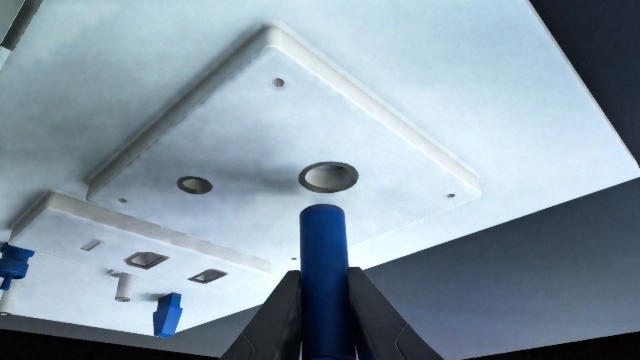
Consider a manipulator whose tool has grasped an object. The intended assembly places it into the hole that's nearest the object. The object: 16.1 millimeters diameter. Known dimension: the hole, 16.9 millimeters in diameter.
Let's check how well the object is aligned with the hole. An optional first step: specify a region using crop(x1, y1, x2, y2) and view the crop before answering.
crop(130, 50, 440, 360)
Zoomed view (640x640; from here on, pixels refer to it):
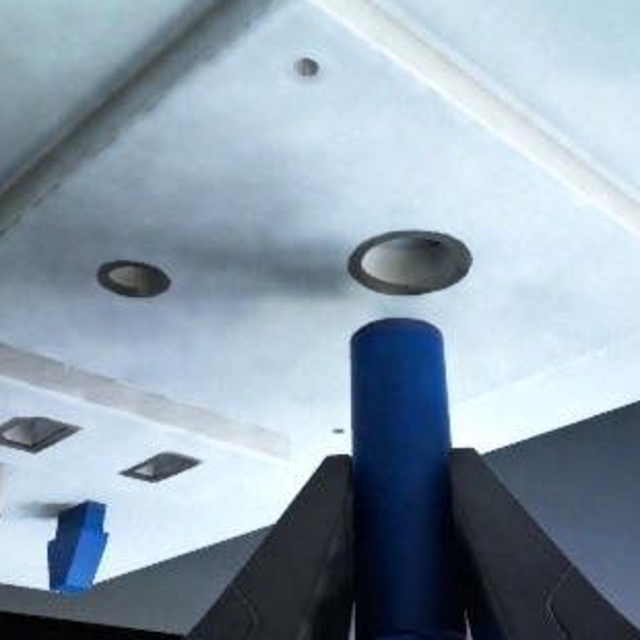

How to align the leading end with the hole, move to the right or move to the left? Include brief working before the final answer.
Leading end at (396, 338), hole at (409, 264)
Gap along the axis ≈ 13.0 mm
Pushed straight in, it lands at (394, 273)
Its miss has a component of 15.9 px to the left
Scale that way ≈ 5.66 px/mm
Offset = 15.9 / 5.66 = 2.8 mm
=> right

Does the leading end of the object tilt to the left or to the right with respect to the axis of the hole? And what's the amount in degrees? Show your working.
Leading end at (396, 338)
30 mm back along its center line: (405, 511)
If it were straight, that would be at (402, 512)
The difference has a component of 3.1 px to the right
At about 6.49 px/mm, that's 3.1 / 6.49 = 0.5 mm
Its rear end leans asin(0.5 / 30) = 1° that way, so its leading end points to the left
=> left, 1°

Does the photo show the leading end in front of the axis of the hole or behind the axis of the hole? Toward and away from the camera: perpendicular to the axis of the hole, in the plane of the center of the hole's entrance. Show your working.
Leading end at (396, 338), hole at (409, 264)
Gap along the axis ≈ 13.0 mm
Pushed straight in, it lands at (394, 273)
Its miss has a component of 9.0 px away from the viewer
Scale that way ≈ 2.93 px/mm
Offset = 9.0 / 2.93 = 3.1 mm
=> behind

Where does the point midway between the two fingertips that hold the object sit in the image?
(409, 464)

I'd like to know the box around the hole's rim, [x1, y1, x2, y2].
[361, 237, 458, 288]

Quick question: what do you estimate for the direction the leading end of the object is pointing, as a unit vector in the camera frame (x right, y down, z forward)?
[-0.04, -0.84, 0.53]
